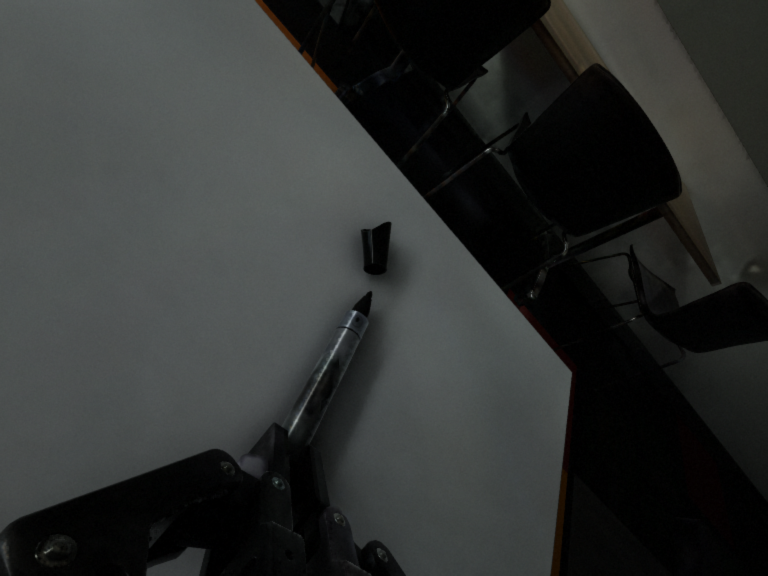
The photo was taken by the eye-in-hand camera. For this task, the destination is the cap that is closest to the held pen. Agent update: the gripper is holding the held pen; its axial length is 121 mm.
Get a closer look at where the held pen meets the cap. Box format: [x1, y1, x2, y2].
[310, 240, 410, 340]
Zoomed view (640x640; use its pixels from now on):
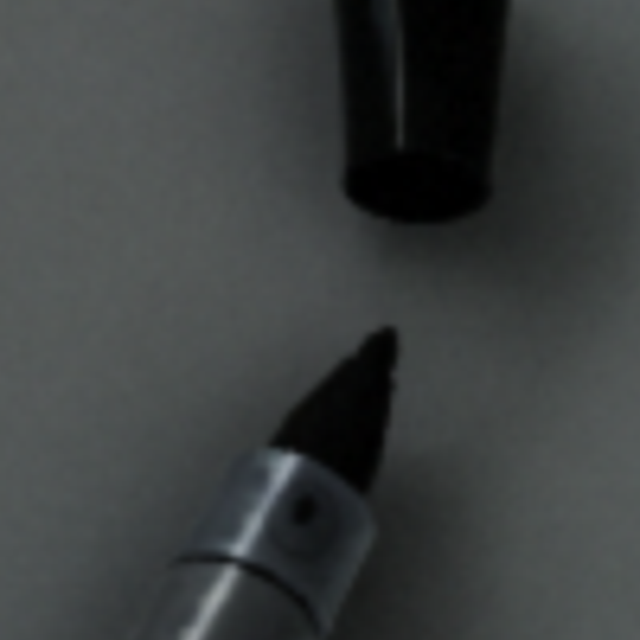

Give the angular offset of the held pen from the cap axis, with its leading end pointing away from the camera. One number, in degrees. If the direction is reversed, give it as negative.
14

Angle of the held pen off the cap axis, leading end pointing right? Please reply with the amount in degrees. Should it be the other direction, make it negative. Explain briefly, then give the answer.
Leading end at [391, 329]
30 mm back along its center line: [271, 556]
If it were straight, that would be at [373, 613]
The difference has a component of 103.4 px left
At about 10.76 px/mm, that's 103.4 / 10.76 = 9.6 mm
Its back end leans asin(9.6 / 30) = 19° that way, so its leading end points right
Answer: 19
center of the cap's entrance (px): [416, 187]
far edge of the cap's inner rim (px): [414, 219]
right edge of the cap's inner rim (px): [482, 191]
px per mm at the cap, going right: 9.6
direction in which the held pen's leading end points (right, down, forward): [0.34, -0.69, 0.64]
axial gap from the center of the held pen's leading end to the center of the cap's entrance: 16.6 mm
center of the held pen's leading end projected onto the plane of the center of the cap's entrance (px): [400, 186]
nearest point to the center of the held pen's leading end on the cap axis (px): [408, 329]
